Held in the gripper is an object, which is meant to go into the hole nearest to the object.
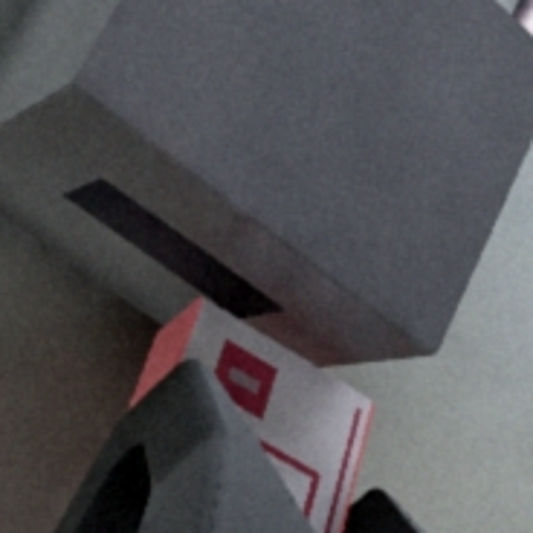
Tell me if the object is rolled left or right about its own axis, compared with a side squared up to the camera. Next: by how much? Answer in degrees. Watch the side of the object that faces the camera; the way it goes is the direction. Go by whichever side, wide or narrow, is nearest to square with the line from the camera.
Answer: Right, 23 degrees

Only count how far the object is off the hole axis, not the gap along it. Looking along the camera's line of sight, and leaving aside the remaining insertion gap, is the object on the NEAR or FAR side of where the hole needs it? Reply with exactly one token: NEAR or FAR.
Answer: FAR

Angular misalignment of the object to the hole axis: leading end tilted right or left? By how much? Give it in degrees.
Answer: Left, 6 degrees

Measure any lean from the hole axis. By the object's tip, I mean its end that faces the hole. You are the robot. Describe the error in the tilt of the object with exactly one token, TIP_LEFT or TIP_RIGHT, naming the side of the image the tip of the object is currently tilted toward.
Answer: TIP_LEFT

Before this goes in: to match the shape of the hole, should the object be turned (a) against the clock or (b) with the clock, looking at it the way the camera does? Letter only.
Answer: b

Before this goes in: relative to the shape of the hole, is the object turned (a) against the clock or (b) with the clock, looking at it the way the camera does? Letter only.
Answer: a

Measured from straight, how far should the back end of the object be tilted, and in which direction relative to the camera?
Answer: 17°, away from the camera

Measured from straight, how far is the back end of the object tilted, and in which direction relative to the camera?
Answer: 17°, toward the camera

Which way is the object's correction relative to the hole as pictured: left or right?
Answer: Left
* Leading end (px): (267, 366)
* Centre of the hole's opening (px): (175, 253)
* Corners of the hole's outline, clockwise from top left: (61, 194), (102, 177), (287, 310), (238, 319)
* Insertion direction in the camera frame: [0.41, -0.86, 0.30]
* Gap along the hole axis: 5 mm
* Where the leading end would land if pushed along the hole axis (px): (282, 335)
